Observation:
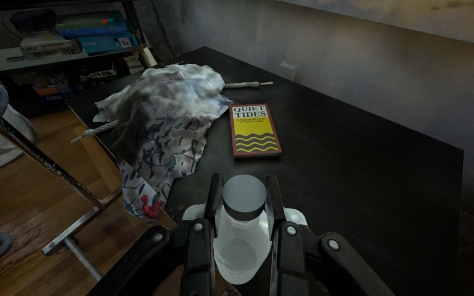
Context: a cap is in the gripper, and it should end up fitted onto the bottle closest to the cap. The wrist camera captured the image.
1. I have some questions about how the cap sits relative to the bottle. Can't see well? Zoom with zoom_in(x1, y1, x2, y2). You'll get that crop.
zoom_in(210, 150, 310, 250)
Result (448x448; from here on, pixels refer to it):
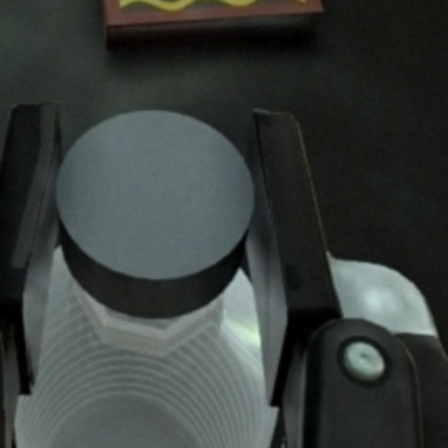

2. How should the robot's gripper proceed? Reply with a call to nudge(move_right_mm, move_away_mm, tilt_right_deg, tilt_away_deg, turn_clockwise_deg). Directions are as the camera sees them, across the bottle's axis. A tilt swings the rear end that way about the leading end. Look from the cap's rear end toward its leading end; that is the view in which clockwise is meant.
nudge(0.1, -3.8, 2, -6, 0)

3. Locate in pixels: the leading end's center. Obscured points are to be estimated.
(152, 230)

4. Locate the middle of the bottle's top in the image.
(149, 261)

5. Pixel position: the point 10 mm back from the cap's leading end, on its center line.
(154, 194)

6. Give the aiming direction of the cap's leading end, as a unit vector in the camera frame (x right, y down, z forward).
[0.00, 0.73, 0.68]

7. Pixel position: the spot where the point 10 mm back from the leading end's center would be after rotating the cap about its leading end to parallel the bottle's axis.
(155, 201)
